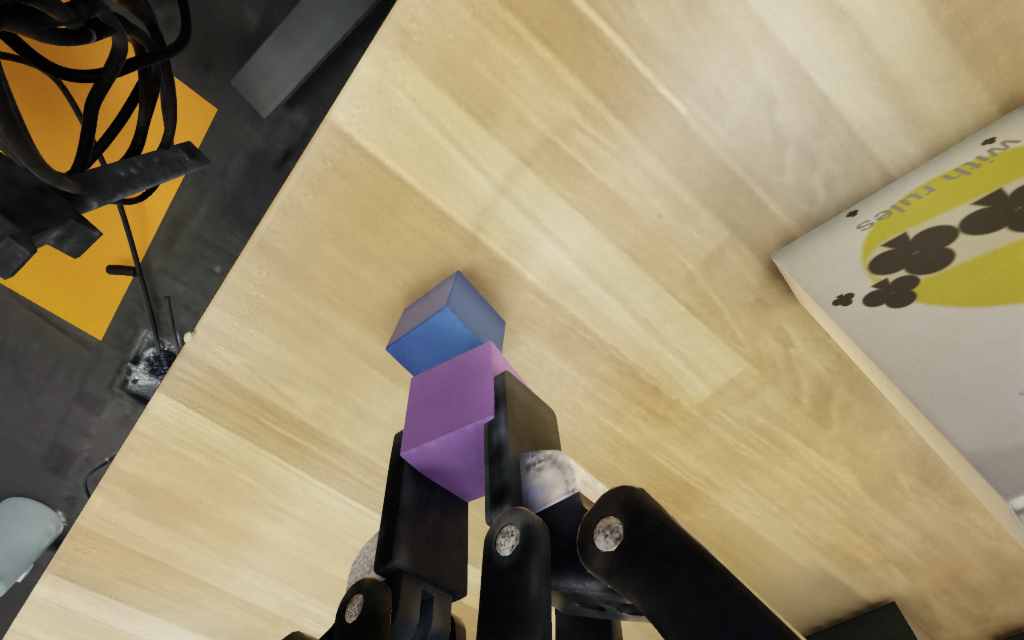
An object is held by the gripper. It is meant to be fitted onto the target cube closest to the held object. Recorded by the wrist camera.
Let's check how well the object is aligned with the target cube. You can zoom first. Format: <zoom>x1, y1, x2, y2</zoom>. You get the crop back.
<zoom>320, 180, 620, 480</zoom>
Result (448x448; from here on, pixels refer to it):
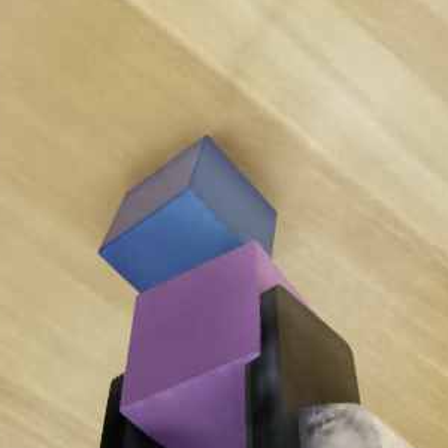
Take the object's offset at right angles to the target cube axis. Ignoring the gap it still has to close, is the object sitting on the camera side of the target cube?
Yes
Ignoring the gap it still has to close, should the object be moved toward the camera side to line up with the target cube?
No
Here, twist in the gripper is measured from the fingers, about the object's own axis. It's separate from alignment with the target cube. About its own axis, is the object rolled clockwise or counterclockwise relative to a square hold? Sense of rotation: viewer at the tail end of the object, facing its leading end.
Clockwise
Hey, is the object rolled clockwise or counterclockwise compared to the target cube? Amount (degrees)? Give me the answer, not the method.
Clockwise, 8°
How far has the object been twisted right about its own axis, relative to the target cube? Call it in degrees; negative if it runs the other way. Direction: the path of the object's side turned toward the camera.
8
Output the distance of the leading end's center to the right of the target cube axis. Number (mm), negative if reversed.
11.1
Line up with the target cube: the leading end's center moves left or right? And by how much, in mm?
Left, 11.1 mm
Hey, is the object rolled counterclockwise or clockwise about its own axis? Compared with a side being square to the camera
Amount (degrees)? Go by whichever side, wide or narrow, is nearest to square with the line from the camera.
Counterclockwise, 33°
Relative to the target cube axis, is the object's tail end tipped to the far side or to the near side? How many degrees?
Far side, 7°
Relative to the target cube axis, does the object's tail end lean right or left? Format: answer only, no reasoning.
Right
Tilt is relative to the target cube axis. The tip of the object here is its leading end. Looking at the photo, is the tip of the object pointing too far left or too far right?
It's pointing too far left.
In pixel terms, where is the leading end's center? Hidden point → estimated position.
(232, 309)
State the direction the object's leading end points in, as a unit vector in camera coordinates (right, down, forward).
[-0.05, -0.63, 0.78]
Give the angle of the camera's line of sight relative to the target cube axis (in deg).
36°
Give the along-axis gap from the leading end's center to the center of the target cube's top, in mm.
15.6 mm
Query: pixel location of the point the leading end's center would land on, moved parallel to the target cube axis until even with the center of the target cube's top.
(240, 262)
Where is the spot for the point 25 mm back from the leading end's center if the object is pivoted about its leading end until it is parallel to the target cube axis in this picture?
(214, 407)
